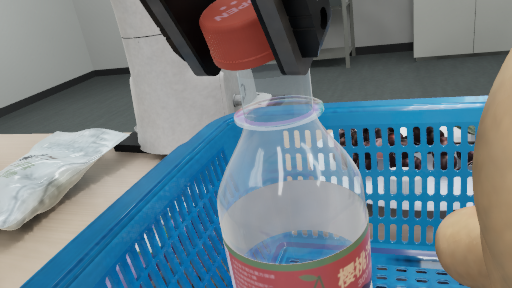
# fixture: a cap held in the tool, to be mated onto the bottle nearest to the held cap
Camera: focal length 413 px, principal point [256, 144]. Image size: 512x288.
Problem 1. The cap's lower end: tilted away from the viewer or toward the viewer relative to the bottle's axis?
away

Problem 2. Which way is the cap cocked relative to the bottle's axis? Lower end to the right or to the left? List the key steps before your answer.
Lower end at [253, 45]
10 mm back along its center line: [244, 19]
If it were straight, that would be at [248, 15]
The difference has a component of 4.9 px to the left
At about 3.06 px/mm, that's 4.9 / 3.06 = 1.6 mm
Its top leans asin(1.6 / 10) = 9° that way, so its lower end points to the right
=> right

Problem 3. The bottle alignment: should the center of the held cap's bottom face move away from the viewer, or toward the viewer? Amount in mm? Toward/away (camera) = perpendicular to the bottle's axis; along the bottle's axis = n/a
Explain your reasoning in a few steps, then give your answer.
Lower end at [253, 45], bottle at [278, 109]
Gap along the axis ≈ 22.7 mm
Pushed straight on, it lands at [263, 109]
Its miss has a component of 2.5 px away from the viewer
Scale that way ≈ 0.89 px/mm
Offset = 2.5 / 0.89 = 2.8 mm
=> toward, 2.8 mm

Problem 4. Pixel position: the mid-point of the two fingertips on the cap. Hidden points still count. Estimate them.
[251, 43]

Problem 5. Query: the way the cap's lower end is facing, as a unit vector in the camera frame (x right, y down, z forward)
[0.30, 0.72, 0.63]

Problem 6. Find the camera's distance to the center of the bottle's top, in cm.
14.7 cm

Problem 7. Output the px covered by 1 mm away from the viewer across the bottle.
0.9

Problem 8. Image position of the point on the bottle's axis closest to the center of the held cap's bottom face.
[269, 44]
